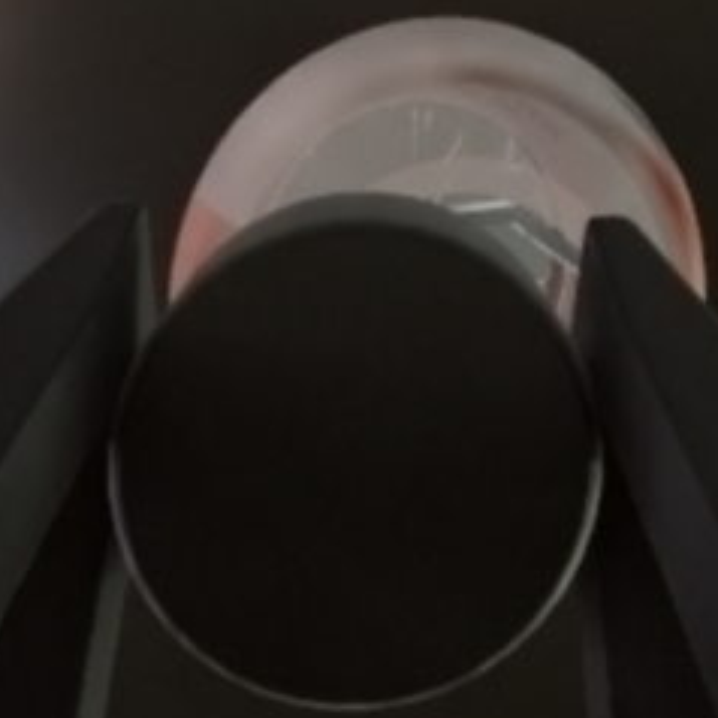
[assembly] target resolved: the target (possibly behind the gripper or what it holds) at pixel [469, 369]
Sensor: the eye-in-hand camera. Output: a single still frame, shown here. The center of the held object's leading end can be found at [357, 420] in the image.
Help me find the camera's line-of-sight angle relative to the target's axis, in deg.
9
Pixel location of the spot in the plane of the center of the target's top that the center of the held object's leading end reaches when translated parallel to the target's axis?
[358, 387]
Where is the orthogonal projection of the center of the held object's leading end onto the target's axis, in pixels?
[483, 399]
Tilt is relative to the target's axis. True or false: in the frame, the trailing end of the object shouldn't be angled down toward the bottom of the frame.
True
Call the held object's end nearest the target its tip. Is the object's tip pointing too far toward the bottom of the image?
No
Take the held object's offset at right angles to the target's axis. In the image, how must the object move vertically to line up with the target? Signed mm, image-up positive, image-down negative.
+1.4 mm
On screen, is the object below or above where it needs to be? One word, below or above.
below
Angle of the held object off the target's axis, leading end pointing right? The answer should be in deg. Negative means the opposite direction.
0
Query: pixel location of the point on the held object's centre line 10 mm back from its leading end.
[356, 457]
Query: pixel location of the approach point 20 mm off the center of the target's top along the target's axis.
[488, 410]
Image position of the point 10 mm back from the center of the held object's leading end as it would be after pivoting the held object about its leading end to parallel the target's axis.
[357, 447]
